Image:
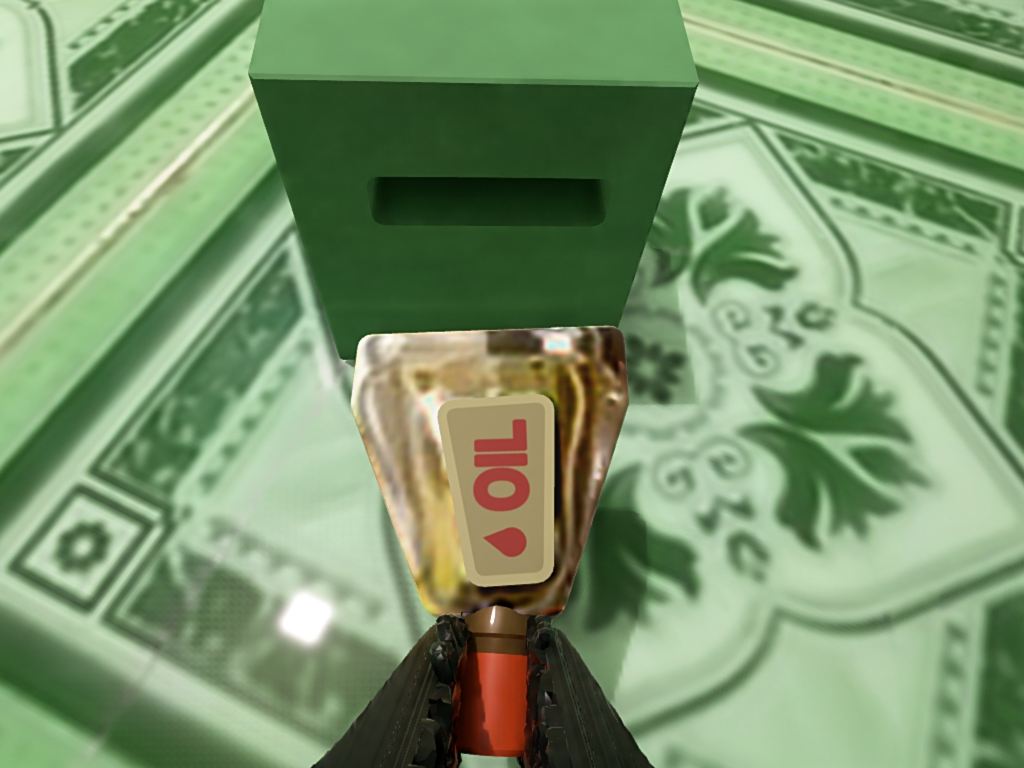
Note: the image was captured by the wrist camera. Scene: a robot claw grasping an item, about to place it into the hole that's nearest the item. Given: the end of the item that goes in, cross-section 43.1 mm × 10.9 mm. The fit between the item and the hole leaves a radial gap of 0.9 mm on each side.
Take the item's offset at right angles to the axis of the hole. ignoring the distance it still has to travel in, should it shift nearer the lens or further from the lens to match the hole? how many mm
further from the lens, 1 mm

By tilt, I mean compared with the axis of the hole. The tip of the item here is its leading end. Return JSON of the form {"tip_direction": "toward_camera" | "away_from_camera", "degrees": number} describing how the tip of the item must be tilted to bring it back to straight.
{"tip_direction": "away_from_camera", "degrees": 5.4}

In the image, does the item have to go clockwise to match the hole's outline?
Yes.

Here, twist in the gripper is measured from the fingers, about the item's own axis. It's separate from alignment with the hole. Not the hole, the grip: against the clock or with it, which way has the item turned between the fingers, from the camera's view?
against

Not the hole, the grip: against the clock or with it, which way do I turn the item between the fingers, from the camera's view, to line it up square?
with

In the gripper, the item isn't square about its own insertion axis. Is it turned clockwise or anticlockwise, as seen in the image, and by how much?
anticlockwise, 2.3°
